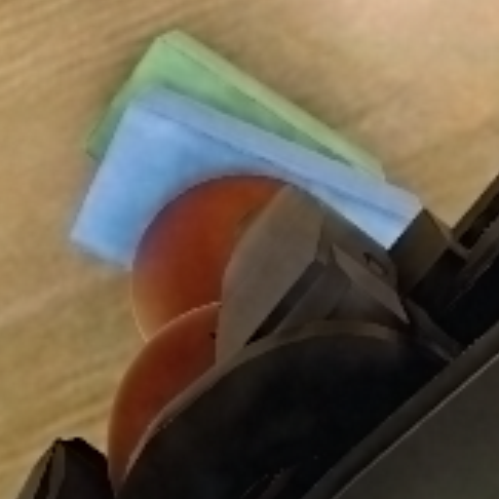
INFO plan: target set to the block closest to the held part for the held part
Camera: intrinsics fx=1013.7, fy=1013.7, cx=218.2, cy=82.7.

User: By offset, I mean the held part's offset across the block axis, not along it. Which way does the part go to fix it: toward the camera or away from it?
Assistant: Toward the camera, 6.2 mm.
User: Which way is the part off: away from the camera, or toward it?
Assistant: away
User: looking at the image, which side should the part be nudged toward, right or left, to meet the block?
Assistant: left
